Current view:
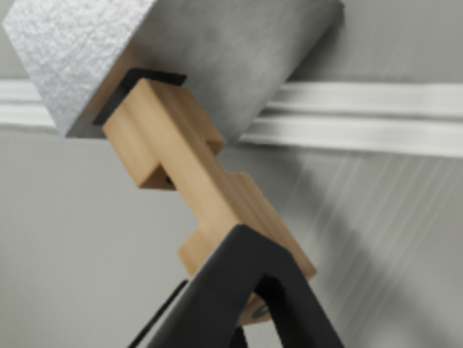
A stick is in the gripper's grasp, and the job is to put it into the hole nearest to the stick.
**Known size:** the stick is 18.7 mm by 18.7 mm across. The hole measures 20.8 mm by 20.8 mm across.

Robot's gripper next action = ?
Twist the stick 6° counterclockwise, as seen from its tail end. Then guide it straight in.
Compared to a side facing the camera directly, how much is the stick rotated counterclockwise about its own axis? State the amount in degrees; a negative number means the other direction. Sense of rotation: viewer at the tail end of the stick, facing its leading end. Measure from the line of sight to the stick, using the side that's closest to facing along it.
30
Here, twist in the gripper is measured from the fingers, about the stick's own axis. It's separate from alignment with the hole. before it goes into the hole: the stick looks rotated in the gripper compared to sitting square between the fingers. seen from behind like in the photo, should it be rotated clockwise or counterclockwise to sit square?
counterclockwise
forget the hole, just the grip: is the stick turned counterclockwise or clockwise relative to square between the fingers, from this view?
clockwise
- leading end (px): (144, 106)
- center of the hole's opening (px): (140, 99)
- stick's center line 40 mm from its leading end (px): (221, 223)
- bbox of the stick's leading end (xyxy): [99, 75, 188, 134]
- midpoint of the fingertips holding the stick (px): (233, 268)
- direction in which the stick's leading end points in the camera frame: [-0.52, -0.66, 0.53]
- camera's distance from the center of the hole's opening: 20.0 cm
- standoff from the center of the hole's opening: 2.2 mm
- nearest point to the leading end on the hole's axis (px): (144, 105)
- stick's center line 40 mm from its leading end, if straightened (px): (219, 224)
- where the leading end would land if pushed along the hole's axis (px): (141, 100)
